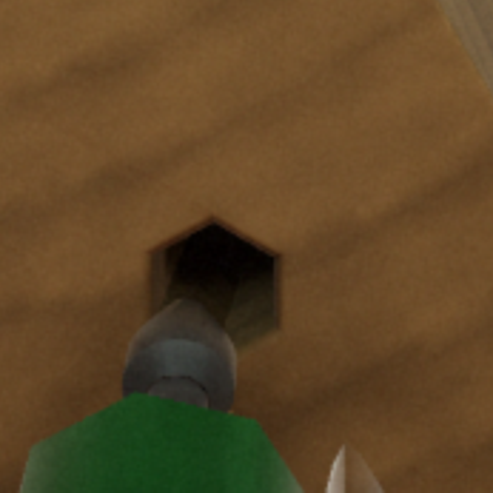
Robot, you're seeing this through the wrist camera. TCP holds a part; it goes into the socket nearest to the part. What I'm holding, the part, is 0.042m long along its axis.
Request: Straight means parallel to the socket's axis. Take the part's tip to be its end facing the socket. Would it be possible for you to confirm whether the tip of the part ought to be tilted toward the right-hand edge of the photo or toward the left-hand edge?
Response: It ought to be tilted toward the right-hand edge.

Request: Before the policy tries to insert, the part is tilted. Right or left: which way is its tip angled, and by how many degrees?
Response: Left, 7 degrees

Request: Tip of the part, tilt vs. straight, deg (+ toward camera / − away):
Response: 8°

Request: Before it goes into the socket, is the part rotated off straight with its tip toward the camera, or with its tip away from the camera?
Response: It's rotated with its tip toward the camera.

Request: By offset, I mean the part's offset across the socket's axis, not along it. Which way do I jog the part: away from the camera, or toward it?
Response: away
